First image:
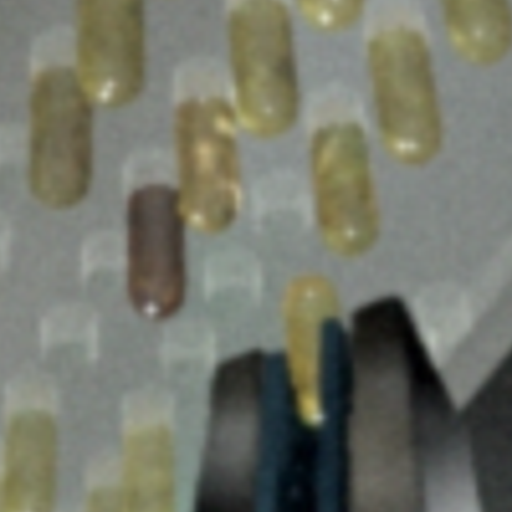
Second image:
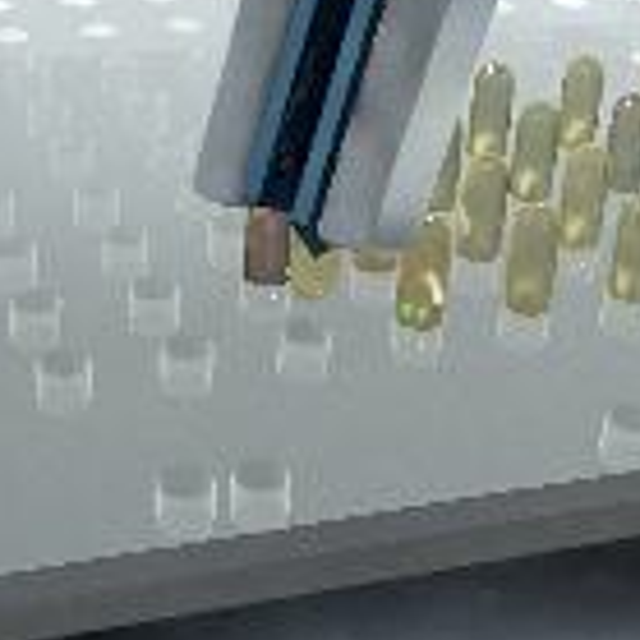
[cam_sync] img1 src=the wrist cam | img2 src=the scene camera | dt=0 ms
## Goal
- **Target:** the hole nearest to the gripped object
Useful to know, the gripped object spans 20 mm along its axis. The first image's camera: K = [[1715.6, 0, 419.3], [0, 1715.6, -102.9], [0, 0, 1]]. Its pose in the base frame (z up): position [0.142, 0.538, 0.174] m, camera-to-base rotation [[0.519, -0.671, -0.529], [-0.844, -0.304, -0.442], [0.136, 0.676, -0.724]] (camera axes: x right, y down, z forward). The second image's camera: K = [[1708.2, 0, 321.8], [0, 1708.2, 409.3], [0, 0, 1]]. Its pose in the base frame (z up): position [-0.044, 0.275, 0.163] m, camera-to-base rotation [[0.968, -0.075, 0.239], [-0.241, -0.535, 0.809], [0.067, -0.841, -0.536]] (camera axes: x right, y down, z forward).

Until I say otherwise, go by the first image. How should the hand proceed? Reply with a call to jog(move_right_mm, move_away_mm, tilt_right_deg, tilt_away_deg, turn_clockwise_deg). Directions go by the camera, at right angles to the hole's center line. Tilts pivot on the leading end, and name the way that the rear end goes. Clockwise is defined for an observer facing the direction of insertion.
jog(-2.0, -2.3, -1, 9, 0)
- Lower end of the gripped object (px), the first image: (307, 281)
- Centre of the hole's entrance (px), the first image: (284, 225)
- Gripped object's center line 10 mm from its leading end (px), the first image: (317, 350)
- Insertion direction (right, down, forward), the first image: [-0.14, -0.68, 0.72]
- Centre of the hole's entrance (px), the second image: (305, 332)
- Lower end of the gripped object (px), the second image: (307, 299)
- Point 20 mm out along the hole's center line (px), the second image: (315, 186)
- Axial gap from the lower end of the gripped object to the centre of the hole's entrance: 0.64 cm
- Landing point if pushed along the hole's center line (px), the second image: (303, 344)
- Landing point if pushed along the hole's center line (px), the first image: (302, 235)

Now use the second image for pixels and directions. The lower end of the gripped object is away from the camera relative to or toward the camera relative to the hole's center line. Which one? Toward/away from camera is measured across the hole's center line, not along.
Toward
